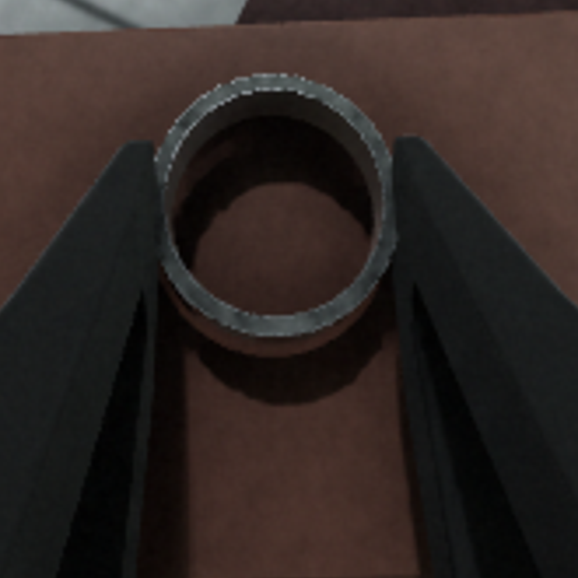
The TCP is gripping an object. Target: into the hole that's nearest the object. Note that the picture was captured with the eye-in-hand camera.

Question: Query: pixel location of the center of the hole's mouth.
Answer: [270, 223]
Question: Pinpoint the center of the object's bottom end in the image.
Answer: [272, 215]
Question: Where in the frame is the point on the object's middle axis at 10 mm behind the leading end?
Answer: [273, 198]
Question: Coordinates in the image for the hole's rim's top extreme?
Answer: [269, 99]
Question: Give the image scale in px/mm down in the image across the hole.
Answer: 8.8
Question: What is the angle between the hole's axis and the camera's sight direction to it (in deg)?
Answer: 1.7°
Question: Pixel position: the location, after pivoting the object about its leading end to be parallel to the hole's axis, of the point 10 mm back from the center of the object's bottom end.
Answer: [273, 217]
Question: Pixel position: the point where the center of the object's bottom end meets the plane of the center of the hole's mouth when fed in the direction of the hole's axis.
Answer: [272, 214]
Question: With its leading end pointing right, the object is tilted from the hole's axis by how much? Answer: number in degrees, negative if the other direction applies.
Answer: -0.3
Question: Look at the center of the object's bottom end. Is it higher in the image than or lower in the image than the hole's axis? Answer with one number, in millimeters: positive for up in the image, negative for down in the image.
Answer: 1.0
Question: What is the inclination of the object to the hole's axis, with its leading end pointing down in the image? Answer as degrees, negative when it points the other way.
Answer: 11.1
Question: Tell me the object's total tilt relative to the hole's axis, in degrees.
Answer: 11.1°
